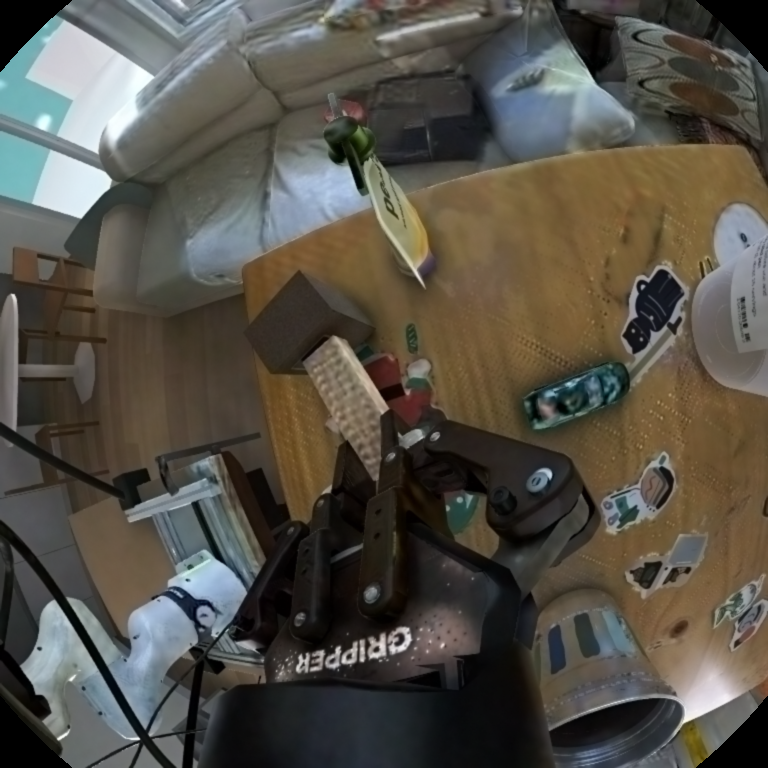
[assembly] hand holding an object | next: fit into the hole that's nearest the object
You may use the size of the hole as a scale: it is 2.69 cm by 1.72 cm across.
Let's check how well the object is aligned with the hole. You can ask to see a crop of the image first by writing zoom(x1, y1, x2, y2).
zoom(190, 270, 440, 520)
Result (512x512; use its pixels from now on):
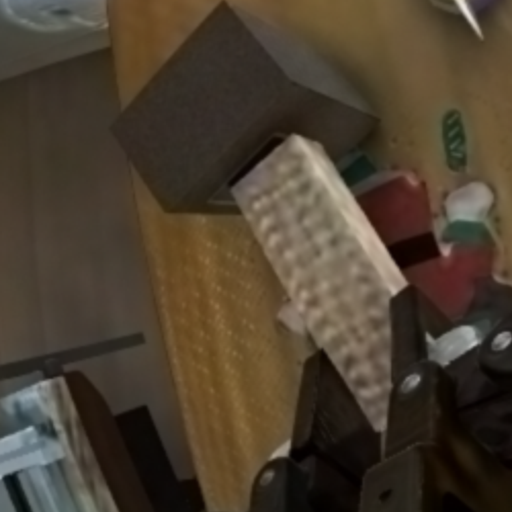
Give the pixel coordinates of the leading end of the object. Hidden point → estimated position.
[274, 165]
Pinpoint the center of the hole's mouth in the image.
[255, 170]
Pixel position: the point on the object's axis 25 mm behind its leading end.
[319, 240]
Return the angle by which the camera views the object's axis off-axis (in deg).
64 degrees
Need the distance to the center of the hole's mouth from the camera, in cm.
20.4 cm
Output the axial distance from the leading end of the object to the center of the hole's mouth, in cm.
0.71 cm
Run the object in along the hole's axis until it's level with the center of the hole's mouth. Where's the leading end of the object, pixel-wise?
[260, 146]
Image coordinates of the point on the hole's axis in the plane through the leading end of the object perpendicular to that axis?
[269, 188]
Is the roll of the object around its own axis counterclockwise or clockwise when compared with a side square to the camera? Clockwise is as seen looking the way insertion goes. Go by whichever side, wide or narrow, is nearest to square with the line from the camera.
Counterclockwise
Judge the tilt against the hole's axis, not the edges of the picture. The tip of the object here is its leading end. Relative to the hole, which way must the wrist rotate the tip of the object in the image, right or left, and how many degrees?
Left, 7 degrees
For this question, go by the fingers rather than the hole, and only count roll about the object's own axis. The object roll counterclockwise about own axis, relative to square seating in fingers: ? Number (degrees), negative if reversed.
+2
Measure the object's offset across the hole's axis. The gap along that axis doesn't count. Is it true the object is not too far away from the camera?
Yes
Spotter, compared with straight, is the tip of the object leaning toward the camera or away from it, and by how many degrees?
Away from the camera, 5°
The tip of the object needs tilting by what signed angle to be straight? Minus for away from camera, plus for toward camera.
+5°
